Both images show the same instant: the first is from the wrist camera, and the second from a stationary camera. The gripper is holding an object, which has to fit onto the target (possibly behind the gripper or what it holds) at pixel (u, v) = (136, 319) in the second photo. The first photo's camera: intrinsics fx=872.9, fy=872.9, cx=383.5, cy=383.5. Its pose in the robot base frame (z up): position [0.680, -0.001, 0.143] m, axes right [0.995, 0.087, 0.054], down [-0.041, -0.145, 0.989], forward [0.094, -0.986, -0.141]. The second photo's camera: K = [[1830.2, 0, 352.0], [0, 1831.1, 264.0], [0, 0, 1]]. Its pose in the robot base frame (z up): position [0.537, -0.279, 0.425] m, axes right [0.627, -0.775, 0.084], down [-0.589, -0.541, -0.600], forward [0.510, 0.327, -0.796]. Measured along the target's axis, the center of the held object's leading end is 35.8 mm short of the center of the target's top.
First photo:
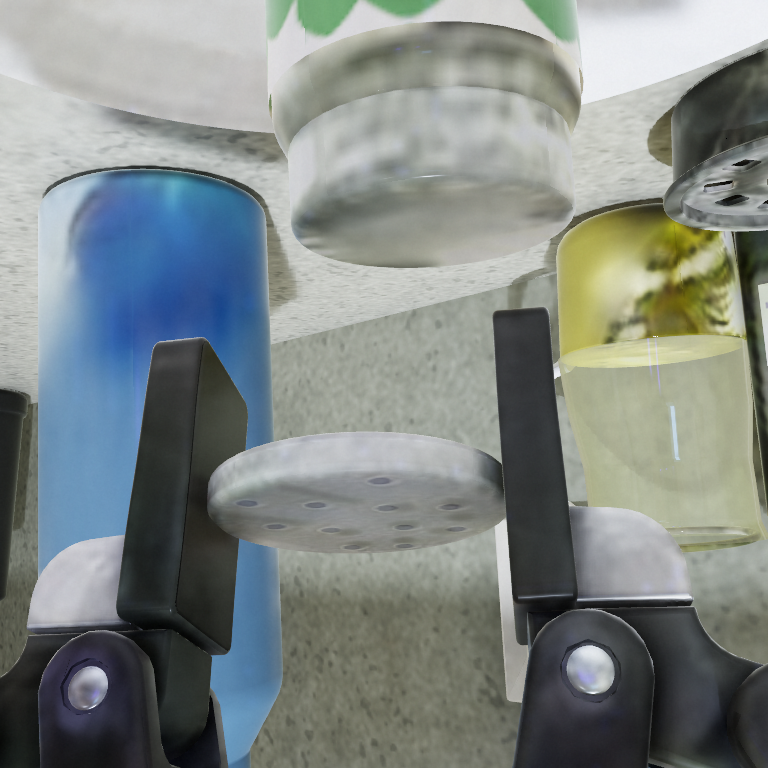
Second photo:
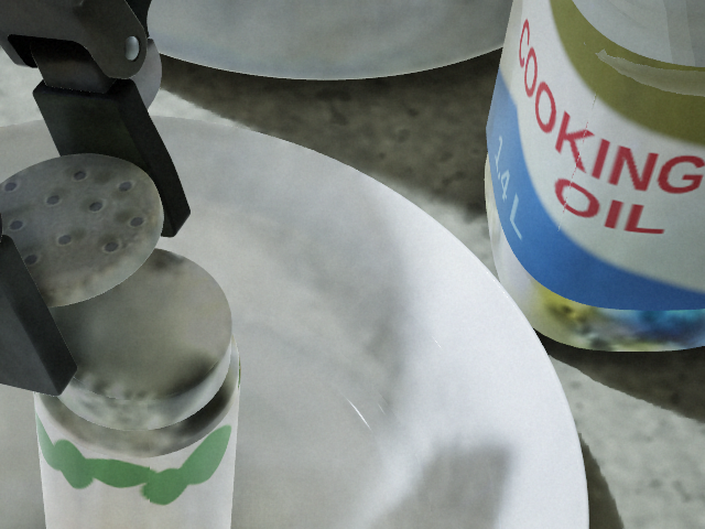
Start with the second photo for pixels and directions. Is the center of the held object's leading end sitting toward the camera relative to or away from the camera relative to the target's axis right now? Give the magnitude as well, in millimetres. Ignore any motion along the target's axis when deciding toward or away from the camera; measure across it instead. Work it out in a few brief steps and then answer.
The second photo: leading end at (67, 237), target at (136, 319)
The first photo: leading end at (359, 482), target at (433, 231)
Let g be the gap along the axis, d the offset away from the second photo's camera, and s the offset to the right in the second photo
s ≈ -13.3 mm
In the second photo it looks 16.3 mm out along the axis: 0.58 g + 0.82 d + 0.02 s = 16.3
In the first photo it looks 31.7 mm out along the axis: 0.95 g - 0.18 d + 0.25 s = 31.7
Solving: g = 35.9 mm, d = -5.2 mm
Answer: Toward, 5.2 mm
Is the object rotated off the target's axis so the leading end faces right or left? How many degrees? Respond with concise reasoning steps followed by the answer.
Leading end at (67, 237)
10 mm back along its center line: (53, 200)
If it were straight, that would be at (65, 205)
The difference has a component of 12.0 px left
At about 5.29 px/mm, that's 12.0 / 5.29 = 2.3 mm
Its rear end leans asin(2.3 / 10) = 13° that way, so its leading end points right
Answer: Right, 13 deg
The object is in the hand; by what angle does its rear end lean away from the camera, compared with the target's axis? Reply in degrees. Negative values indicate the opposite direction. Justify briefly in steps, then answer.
Leading end at (67, 237)
10 mm back along its center line: (53, 200)
If it were straight, that would be at (65, 205)
The difference has a component of 6.7 px away from the camera
At about 4.08 px/mm, that's 6.7 / 4.08 = 1.6 mm
Its rear end leans asin(1.6 / 10) = 9° that way, so its leading end points toward the camera
Answer: +9
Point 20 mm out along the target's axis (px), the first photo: (442, 367)
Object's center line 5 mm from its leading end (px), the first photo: (360, 519)
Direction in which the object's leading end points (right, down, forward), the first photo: [-0.03, -0.91, 0.41]
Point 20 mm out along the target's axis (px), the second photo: (135, 263)
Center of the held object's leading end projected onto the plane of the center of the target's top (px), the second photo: (74, 341)
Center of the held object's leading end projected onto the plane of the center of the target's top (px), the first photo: (346, 220)
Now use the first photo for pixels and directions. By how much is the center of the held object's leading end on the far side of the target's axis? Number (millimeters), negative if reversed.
-7.3
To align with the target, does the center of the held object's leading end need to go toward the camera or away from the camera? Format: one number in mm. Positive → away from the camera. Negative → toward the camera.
+7.3
